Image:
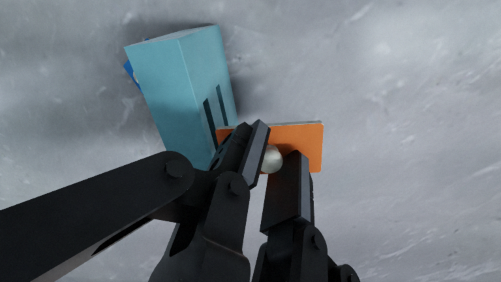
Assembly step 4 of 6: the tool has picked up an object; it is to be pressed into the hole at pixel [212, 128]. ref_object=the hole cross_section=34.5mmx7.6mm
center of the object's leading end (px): (220, 152)
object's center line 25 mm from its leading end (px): (266, 150)
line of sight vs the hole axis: 69 degrees
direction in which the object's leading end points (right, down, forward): [-0.99, 0.05, 0.14]
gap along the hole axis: 5.2 mm
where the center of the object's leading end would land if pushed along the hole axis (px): (211, 152)
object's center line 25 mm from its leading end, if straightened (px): (266, 150)

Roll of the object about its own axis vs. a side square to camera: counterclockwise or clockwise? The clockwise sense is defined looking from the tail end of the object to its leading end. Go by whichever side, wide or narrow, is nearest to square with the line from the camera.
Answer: counterclockwise

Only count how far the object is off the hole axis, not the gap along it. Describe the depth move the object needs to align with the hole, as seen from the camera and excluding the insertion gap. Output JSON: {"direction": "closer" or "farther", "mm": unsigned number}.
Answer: {"direction": "farther", "mm": 3.4}

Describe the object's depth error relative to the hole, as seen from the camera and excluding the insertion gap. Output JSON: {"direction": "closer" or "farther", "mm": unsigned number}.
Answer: {"direction": "closer", "mm": 3.4}

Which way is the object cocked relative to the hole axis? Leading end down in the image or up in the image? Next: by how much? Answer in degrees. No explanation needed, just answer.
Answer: 0 degrees

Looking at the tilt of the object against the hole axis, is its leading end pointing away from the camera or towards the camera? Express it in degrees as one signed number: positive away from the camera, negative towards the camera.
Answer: -4
